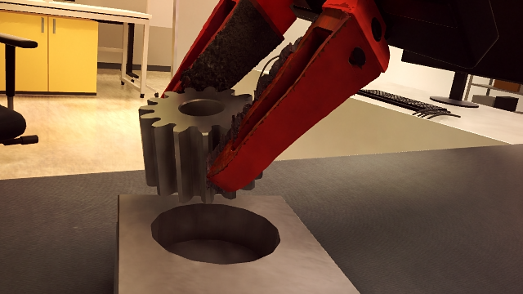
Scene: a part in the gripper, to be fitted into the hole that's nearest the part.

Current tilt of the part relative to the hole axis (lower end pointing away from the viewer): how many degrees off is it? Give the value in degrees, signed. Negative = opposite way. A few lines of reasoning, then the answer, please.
Lower end at (204, 172)
20 mm back along its center line: (202, 121)
If it were straight, that would be at (210, 118)
The difference has a component of 2.4 px toward the viewer
At about 0.66 px/mm, that's 2.4 / 0.66 = 3.6 mm
Its rear end leans asin(3.6 / 20) = 10° that way, so its lower end points away from the viewer
=> 10
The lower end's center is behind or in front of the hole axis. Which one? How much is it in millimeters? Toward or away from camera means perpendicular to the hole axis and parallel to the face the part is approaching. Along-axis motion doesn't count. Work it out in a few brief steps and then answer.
Lower end at (204, 172), hole at (216, 229)
Gap along the axis ≈ 13.8 mm
Pushed straight in, it lands at (201, 206)
Its miss has a component of 21.4 px away from the viewer
Scale that way ≈ 1.22 px/mm
Offset = 21.4 / 1.22 = 17.5 mm
=> 17.5 mm behind
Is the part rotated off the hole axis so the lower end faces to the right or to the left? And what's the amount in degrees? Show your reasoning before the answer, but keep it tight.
Lower end at (204, 172)
20 mm back along its center line: (202, 121)
If it were straight, that would be at (210, 118)
The difference has a component of 7.0 px to the left
At about 2.9 px/mm, that's 7.0 / 2.9 = 2.4 mm
Its rear end leans asin(2.4 / 20) = 7° that way, so its lower end points to the right
=> 7° right
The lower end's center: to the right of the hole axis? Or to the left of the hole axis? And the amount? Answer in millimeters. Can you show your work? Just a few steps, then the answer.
Lower end at (204, 172), hole at (216, 229)
Gap along the axis ≈ 13.8 mm
Pushed straight in, it lands at (201, 206)
Its miss has a component of 17.6 px to the left
Scale that way ≈ 2.84 px/mm
Offset = 17.6 / 2.84 = 6.2 mm
=> 6.2 mm left
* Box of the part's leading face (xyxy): [145, 146, 262, 204]
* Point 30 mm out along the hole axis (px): (226, 144)
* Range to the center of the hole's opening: 15.6 cm
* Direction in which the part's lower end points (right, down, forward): [-0.02, 0.89, 0.45]
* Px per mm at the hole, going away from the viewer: 1.4
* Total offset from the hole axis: 18.6 mm
